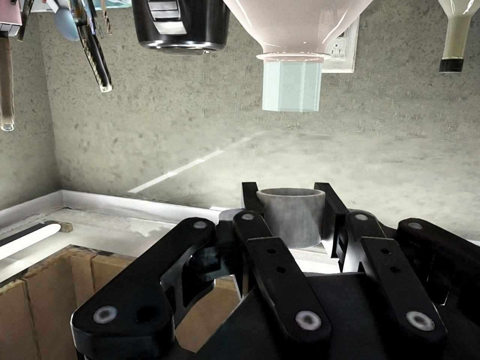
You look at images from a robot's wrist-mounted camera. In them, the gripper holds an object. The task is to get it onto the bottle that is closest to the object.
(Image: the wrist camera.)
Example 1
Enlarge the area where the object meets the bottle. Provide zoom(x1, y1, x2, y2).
zoom(170, 40, 410, 280)
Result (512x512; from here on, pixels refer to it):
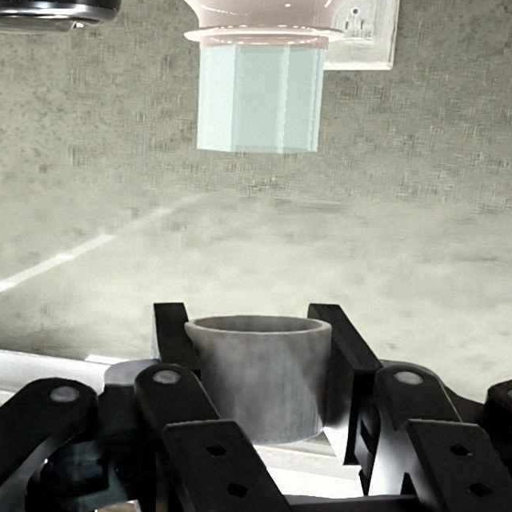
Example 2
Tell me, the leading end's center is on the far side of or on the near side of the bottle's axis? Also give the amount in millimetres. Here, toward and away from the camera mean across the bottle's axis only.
Hard to tell from this view: somewhere between 16.0 mm to the near side and 2.0 mm to the near side. I'd look again from closer, or from another side.
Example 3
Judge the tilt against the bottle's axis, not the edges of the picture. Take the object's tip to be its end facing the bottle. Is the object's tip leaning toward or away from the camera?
It's leaning away from the camera.
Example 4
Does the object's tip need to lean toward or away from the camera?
It needs to lean toward the camera.
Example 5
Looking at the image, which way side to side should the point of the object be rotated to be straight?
Right
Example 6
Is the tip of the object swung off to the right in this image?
No.
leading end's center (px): [257, 322]
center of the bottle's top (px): [255, 148]
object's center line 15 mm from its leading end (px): [255, 388]
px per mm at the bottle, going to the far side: 0.3
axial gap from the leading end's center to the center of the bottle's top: 37.0 mm
